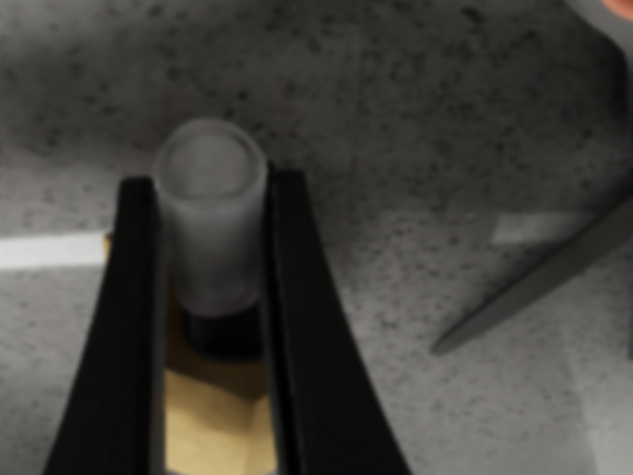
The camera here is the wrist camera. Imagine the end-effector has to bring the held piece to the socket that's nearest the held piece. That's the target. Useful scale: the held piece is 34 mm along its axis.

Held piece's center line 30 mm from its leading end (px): (209, 175)
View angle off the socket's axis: 34°
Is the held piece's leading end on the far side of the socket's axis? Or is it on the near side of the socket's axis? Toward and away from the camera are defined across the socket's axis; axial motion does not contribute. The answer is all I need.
Far side
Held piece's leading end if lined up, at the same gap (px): (241, 292)
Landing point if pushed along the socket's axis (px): (215, 306)
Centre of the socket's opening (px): (238, 317)
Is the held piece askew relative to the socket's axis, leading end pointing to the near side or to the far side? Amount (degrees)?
Far side, 8°
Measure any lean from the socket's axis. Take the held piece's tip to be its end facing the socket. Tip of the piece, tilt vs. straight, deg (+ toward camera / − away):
-8°
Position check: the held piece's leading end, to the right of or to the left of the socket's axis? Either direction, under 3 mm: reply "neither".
Left
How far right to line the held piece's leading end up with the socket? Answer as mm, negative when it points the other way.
4.3
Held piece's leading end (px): (217, 280)
